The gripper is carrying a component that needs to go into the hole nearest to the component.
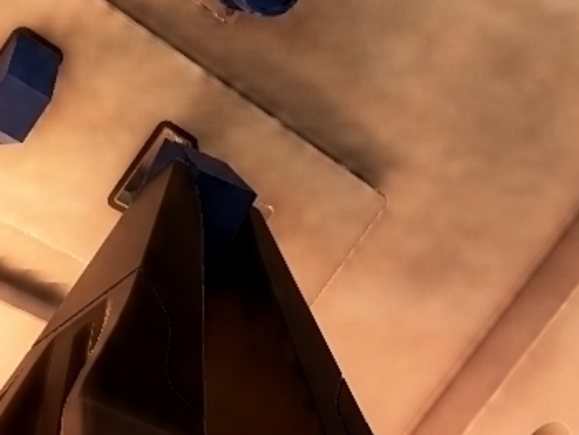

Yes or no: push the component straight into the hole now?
Yes. It's lined up and straight, so push it straight in.
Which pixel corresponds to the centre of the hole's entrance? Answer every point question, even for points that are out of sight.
(159, 175)
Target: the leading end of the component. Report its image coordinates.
(163, 179)
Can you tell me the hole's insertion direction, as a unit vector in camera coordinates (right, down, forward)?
[-0.26, -0.26, 0.93]
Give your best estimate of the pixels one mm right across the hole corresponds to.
4.5
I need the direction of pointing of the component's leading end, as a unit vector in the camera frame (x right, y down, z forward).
[-0.25, -0.27, 0.93]
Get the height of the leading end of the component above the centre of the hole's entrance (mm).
3.7 mm
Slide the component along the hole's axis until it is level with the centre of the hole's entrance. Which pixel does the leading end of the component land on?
(159, 172)
